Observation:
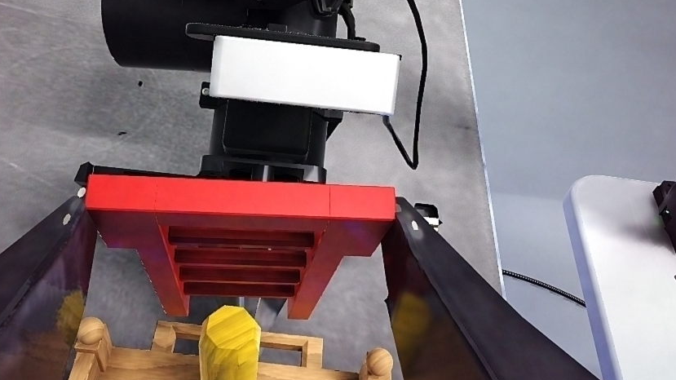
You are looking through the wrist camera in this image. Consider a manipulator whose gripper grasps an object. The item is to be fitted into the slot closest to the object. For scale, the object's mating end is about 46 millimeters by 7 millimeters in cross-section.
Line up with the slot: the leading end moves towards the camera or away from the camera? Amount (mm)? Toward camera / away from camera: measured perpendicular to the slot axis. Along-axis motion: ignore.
away, 0.1 mm

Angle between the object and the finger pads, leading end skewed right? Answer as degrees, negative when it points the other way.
-0.6

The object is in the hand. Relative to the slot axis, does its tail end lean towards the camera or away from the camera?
towards

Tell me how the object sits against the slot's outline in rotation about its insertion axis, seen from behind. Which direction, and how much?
Counterclockwise, 5.0 degrees

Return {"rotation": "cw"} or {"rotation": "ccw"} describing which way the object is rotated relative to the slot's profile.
{"rotation": "ccw"}

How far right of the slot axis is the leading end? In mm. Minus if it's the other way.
-0.3

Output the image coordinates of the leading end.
(238, 310)

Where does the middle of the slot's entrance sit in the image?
(237, 346)

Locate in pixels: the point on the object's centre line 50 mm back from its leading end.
(240, 270)

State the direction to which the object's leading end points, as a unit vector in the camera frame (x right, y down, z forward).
[-0.08, 0.42, 0.91]

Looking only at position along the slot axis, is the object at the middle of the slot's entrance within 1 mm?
no

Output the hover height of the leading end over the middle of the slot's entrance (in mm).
26.4 mm

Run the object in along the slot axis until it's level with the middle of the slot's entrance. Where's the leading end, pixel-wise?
(236, 346)
